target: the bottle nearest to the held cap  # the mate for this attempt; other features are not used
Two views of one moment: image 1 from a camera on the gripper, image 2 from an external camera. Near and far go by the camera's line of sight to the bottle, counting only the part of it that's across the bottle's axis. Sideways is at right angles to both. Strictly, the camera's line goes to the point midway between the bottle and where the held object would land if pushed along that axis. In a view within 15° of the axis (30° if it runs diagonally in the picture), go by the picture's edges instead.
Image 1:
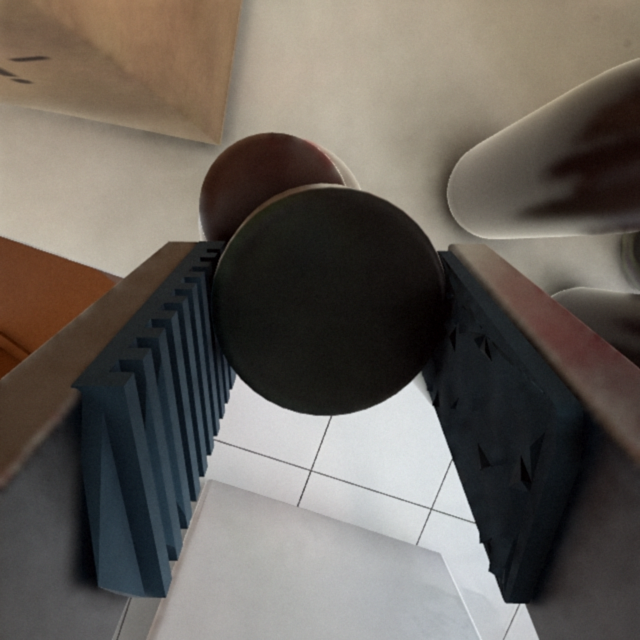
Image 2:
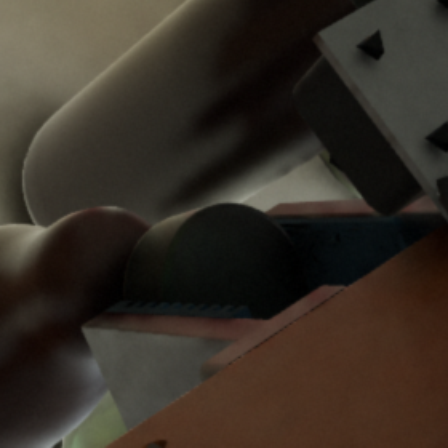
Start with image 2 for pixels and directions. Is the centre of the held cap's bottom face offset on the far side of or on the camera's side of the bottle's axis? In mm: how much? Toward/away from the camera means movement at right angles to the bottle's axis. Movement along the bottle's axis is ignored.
Far side, 8.3 mm
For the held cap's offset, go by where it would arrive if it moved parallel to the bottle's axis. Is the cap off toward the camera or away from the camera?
away from the camera
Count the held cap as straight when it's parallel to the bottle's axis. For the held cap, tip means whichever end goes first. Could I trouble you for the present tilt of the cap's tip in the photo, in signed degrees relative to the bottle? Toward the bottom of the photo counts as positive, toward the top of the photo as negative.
-9°
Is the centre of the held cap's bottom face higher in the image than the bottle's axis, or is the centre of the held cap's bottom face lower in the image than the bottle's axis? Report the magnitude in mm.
Lower, 12.0 mm
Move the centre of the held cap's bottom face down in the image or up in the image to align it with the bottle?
Up
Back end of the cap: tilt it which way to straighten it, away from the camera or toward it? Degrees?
Toward the camera, 3°
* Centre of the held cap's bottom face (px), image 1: (322, 285)
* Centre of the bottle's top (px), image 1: (272, 209)
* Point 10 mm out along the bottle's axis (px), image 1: (268, 203)
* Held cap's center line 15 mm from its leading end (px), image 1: (332, 312)
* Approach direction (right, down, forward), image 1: [-0.04, -0.15, 0.99]
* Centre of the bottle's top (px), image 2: (119, 267)
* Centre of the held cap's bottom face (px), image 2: (194, 298)
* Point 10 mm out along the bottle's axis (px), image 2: (142, 252)
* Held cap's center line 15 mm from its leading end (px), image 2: (241, 287)
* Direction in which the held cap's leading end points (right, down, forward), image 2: [-0.49, 0.18, 0.85]
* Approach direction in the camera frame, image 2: [-0.38, 0.29, 0.88]
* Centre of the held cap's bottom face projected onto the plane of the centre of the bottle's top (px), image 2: (186, 303)
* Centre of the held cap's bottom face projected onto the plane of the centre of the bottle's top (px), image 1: (321, 283)
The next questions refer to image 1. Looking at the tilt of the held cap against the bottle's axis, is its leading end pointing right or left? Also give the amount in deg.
Left, 3 degrees
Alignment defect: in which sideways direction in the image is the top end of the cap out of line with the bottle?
Right
